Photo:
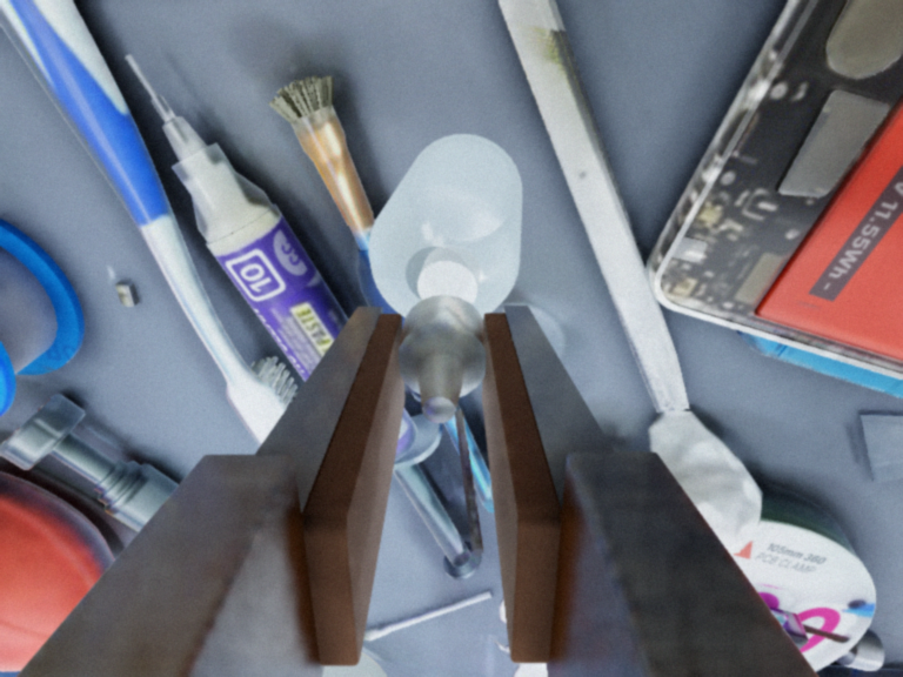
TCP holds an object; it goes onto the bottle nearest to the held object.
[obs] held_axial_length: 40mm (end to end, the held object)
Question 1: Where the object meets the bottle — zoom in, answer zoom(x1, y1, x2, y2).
zoom(360, 250, 660, 550)
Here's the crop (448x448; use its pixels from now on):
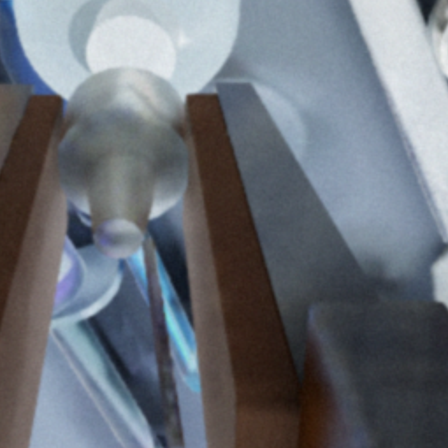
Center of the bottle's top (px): (130, 57)
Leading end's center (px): (126, 122)
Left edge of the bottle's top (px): (86, 46)
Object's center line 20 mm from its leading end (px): (117, 240)
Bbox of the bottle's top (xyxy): [85, 15, 175, 96]
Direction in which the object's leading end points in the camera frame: [0.02, -0.50, 0.87]
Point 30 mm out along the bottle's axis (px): (84, 240)
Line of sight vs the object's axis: 29°
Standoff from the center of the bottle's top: 5.2 mm
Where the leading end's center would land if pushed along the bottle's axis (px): (131, 97)
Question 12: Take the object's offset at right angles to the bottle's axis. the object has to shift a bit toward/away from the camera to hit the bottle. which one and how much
toward, 4.9 mm
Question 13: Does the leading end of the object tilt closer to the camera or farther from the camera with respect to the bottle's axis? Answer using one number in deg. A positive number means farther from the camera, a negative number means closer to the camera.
4
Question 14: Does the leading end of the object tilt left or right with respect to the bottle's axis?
Left
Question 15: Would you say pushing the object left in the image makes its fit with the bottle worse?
No
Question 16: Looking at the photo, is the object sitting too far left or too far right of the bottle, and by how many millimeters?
Too far right, 1.1 mm
